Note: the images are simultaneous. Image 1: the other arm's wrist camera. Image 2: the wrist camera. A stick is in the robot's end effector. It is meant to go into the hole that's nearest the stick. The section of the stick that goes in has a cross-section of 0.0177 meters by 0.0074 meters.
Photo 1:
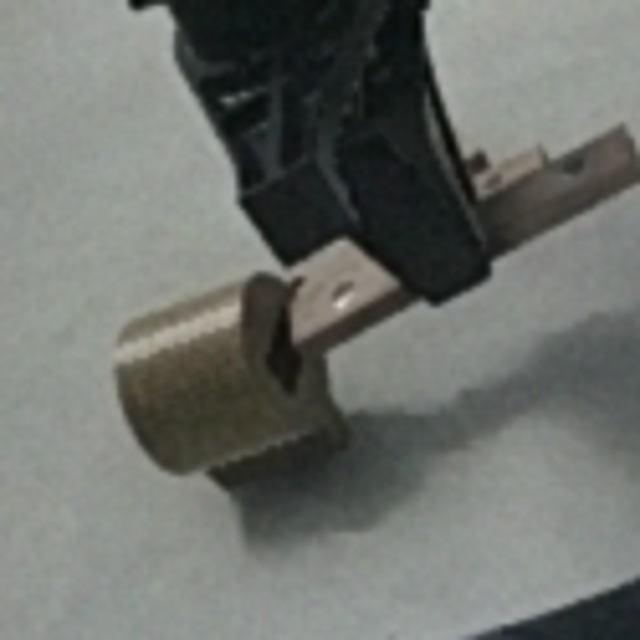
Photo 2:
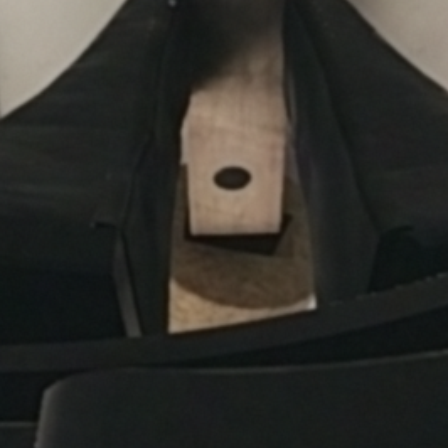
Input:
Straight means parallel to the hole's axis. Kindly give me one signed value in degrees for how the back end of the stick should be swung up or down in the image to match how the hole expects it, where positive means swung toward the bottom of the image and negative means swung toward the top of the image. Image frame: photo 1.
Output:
+8°

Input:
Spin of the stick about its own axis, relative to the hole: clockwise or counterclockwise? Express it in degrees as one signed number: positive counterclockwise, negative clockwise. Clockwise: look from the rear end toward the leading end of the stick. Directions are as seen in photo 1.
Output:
5

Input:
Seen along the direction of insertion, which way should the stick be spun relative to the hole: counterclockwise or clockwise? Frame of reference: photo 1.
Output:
It should be spun clockwise.

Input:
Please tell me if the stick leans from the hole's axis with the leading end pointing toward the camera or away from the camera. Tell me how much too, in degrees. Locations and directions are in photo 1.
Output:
12° toward

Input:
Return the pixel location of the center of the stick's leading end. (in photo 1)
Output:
(297, 333)

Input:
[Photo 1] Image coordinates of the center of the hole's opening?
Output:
(286, 351)

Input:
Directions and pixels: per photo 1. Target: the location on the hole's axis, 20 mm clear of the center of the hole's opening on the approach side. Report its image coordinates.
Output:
(343, 330)

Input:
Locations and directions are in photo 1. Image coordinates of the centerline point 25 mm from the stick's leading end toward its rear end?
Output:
(371, 292)

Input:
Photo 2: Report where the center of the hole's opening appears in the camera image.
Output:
(240, 228)

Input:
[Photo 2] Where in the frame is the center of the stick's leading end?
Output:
(235, 221)

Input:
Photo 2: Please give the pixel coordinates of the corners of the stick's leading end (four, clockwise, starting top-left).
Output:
(191, 208), (277, 207), (279, 233), (191, 235)

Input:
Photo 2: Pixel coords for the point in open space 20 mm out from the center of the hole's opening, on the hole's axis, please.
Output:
(265, 169)

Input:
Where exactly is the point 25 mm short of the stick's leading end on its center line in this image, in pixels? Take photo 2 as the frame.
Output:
(235, 139)

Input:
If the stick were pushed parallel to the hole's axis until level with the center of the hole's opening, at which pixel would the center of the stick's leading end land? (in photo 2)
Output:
(229, 234)

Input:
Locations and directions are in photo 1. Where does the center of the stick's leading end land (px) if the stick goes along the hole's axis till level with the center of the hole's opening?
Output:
(283, 338)
